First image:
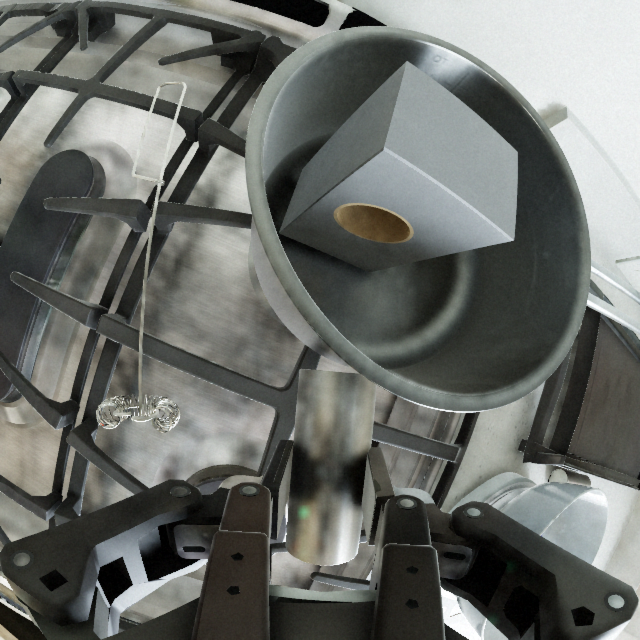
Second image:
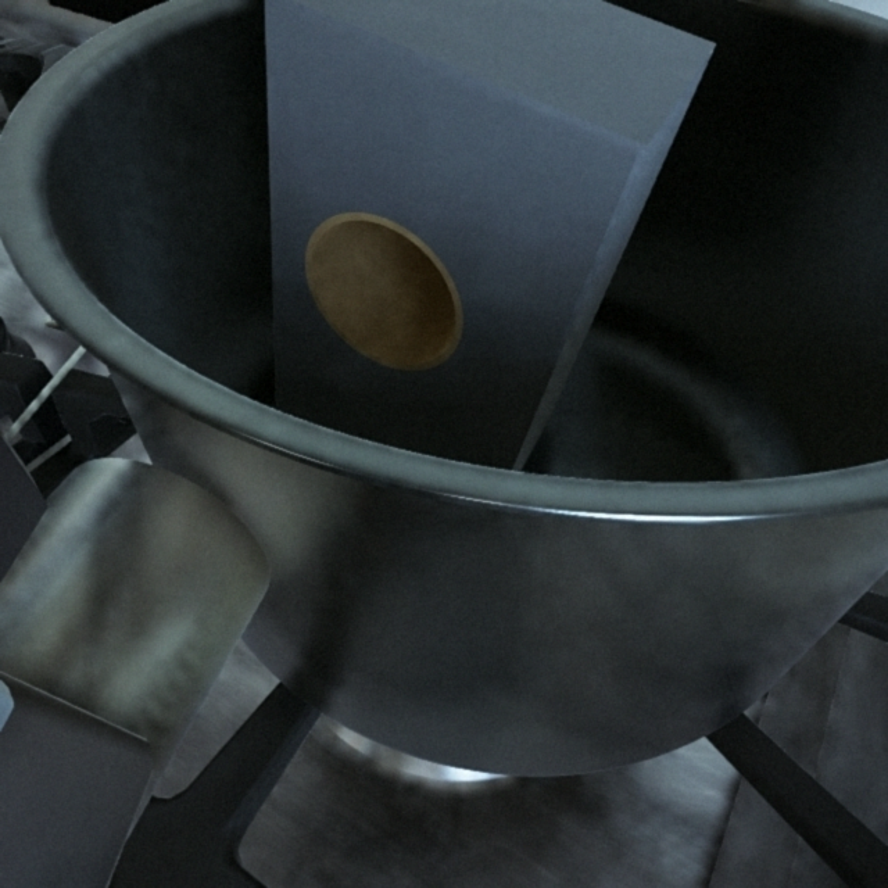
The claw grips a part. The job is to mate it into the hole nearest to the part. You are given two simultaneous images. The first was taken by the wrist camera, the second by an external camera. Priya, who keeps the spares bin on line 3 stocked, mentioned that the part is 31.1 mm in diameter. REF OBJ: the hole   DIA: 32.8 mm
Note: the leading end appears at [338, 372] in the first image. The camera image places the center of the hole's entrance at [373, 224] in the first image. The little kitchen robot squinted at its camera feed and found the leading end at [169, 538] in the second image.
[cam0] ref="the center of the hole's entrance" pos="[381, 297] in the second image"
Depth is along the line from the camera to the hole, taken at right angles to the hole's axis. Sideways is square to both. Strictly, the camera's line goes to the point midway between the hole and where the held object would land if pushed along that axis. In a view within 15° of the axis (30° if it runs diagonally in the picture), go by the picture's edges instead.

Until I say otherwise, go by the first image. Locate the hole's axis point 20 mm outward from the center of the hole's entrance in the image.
[361, 266]

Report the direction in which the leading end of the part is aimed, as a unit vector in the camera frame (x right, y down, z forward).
[0.09, -0.98, 0.16]

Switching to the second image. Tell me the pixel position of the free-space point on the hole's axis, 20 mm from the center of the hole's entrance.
[326, 356]

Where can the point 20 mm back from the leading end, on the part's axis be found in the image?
[79, 661]

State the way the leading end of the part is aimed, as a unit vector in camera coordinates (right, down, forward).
[0.27, -0.65, 0.71]

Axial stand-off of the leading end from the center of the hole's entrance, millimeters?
65 mm

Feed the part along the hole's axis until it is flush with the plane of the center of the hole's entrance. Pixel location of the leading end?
[391, 297]

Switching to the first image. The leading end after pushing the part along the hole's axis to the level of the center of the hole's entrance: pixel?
[379, 226]

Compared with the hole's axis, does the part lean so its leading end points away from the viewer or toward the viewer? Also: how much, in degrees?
away, 1 deg

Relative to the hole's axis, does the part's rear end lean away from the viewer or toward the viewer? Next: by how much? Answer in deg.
toward, 1 deg

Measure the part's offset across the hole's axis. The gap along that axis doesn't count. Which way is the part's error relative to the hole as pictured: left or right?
Right

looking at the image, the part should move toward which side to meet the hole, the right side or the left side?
the left side
